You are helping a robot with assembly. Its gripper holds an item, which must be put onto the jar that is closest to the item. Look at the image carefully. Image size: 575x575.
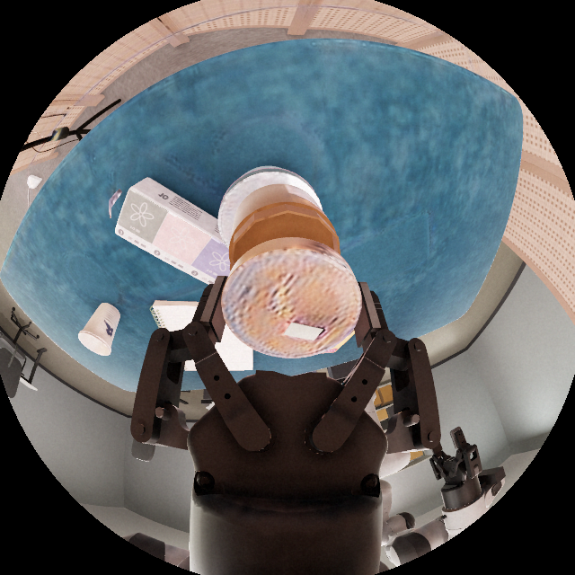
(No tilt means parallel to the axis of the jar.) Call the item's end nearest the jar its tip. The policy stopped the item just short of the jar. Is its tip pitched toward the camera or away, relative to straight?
Its tip is pitched away from the camera.
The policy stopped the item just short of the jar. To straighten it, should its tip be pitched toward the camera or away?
Its tip should be pitched toward the camera.
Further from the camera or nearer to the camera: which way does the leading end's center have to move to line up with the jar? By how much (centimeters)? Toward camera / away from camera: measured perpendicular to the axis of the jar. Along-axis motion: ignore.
nearer, 1.2 cm
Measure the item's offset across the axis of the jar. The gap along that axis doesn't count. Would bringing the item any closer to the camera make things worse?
No
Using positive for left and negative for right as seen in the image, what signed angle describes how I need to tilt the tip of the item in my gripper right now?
7°
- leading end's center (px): (291, 299)
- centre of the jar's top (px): (287, 264)
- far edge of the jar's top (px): (295, 302)
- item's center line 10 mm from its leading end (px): (291, 310)
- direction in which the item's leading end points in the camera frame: [0.01, -0.56, 0.83]
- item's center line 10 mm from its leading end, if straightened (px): (293, 311)
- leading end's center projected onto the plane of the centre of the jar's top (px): (287, 278)
